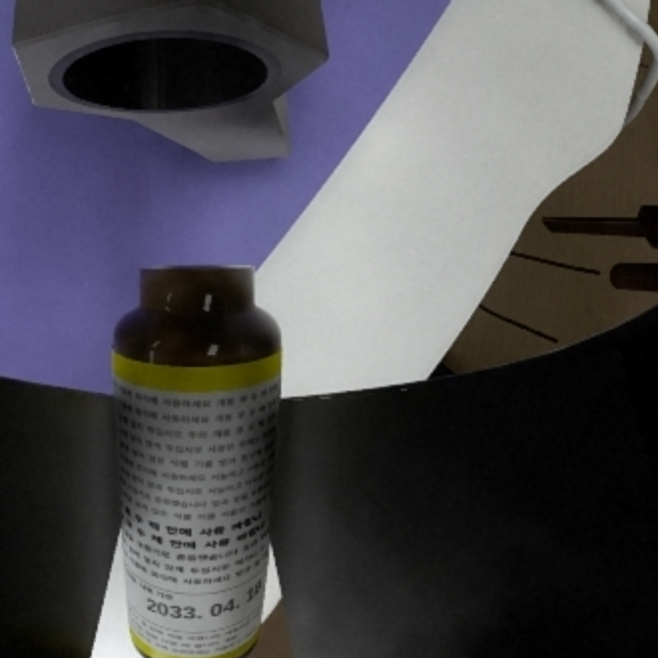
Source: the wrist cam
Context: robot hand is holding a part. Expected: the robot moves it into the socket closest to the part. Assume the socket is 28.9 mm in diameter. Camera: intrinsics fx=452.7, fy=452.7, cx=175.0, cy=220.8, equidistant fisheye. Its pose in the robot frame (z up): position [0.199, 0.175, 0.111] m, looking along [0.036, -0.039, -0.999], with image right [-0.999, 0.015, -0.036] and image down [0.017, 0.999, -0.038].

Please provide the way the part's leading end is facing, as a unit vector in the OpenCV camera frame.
[-0.01, -1.00, 0.05]
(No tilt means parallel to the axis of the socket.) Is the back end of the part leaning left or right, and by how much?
Left, 2°
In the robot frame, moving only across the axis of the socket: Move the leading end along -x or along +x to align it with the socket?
+x
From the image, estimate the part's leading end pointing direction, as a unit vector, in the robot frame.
[-0.01, -1.00, -0.01]
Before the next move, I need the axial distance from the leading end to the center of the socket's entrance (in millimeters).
26 mm
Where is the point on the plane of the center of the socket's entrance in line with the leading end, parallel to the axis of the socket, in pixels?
(188, 84)
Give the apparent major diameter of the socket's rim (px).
206 px
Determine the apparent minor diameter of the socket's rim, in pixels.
72 px
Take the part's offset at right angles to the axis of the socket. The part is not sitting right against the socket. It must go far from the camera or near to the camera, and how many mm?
Near to the camera, by 2 mm.
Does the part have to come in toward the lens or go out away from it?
in
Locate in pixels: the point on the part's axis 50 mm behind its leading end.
(195, 562)
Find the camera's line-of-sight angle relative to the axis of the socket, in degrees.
70 degrees
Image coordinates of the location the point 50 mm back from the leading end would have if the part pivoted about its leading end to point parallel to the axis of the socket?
(204, 560)
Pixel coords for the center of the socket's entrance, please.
(165, 81)
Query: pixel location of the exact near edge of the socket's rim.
(160, 38)
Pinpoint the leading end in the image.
(196, 267)
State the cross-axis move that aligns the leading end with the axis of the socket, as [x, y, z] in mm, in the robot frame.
[3.3, 0.1, 1.7]
